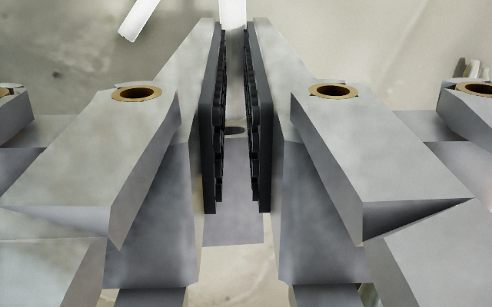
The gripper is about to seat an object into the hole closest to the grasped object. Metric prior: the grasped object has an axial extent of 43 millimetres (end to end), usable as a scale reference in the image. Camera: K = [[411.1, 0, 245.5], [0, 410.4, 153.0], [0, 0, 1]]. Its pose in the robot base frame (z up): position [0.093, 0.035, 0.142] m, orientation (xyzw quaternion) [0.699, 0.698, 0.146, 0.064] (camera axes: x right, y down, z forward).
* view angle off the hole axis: 76°
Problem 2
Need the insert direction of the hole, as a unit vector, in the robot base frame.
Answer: [1.00, 0.05, 0.00]
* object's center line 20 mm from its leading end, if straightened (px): (233, 57)
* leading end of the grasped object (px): (236, 116)
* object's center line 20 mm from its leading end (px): (234, 62)
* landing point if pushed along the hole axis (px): (236, 125)
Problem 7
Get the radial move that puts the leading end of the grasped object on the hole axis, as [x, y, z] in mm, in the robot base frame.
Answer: [0.2, -4.3, 6.9]
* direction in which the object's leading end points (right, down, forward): [0.01, 0.80, 0.60]
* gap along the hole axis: 3.2 mm
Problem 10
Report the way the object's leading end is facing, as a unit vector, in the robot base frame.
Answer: [0.94, 0.07, -0.34]
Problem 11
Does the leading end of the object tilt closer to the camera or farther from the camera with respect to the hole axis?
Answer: farther
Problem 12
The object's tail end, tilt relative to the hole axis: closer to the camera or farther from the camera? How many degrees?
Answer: 20° closer
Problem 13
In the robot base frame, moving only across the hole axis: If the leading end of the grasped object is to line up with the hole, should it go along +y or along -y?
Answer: -y
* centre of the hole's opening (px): (225, 130)
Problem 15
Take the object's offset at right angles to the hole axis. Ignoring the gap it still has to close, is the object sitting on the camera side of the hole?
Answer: No
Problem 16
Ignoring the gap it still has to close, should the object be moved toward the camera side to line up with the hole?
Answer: Yes
